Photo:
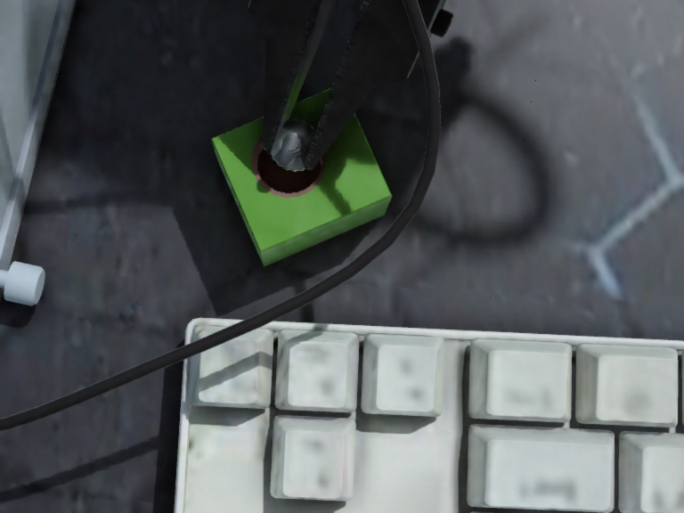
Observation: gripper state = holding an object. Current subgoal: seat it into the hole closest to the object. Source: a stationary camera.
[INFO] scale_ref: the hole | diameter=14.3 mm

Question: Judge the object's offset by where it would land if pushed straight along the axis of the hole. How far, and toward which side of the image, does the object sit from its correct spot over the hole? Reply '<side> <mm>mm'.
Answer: right 1.6mm
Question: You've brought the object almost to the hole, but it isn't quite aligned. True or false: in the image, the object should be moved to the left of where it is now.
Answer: True
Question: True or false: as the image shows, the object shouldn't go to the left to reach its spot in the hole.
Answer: False
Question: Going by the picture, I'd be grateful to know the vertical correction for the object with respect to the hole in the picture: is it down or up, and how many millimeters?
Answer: Down, 2.5 mm
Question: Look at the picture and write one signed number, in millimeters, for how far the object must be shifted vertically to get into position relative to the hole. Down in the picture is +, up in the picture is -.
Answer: +2.5 mm
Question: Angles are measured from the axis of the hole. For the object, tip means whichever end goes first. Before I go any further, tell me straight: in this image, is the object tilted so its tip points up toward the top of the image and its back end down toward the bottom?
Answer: Yes
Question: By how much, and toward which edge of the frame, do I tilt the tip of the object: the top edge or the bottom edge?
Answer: 7° toward the bottom edge
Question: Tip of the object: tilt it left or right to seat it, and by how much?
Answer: Left by 5°
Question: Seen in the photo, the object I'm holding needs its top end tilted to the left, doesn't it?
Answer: No
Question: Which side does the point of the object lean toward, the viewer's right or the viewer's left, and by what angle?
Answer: The viewer's right, 5°
